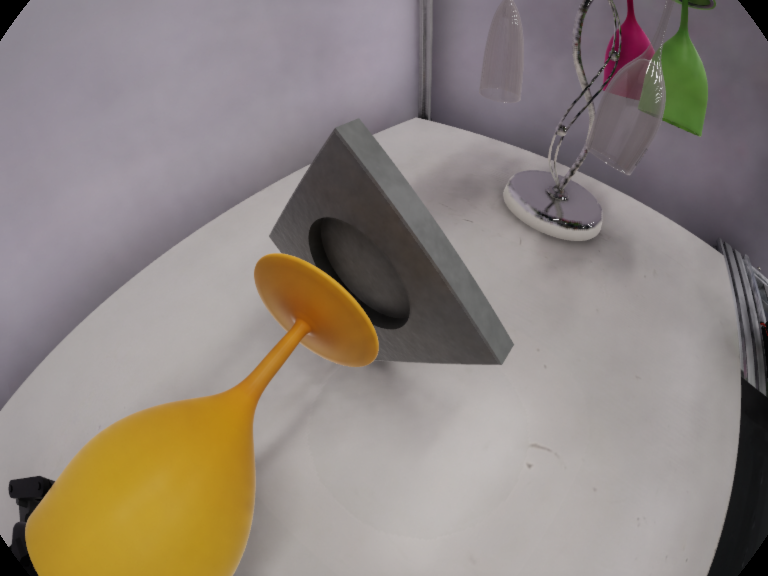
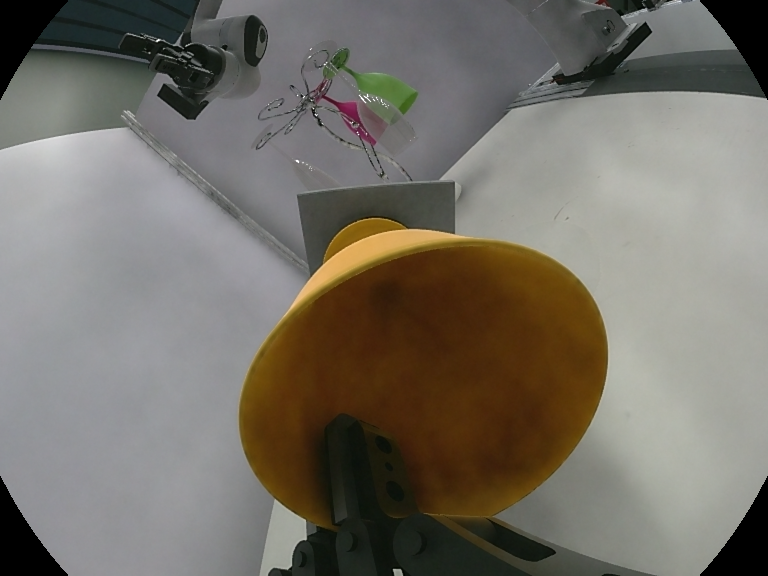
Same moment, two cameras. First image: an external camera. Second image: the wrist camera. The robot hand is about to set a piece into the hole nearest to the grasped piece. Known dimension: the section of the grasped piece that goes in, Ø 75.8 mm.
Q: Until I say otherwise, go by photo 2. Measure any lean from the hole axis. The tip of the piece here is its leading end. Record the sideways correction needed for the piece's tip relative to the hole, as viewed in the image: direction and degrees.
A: Right, 5°

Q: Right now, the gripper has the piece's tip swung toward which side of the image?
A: Left

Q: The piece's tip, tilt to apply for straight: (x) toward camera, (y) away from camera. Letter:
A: x

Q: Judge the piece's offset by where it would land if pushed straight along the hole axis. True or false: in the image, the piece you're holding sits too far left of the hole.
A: True

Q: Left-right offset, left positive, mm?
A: 0.9 mm

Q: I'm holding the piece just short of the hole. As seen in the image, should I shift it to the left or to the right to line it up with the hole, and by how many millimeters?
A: To the right, 0.9 mm

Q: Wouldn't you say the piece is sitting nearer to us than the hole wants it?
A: Yes
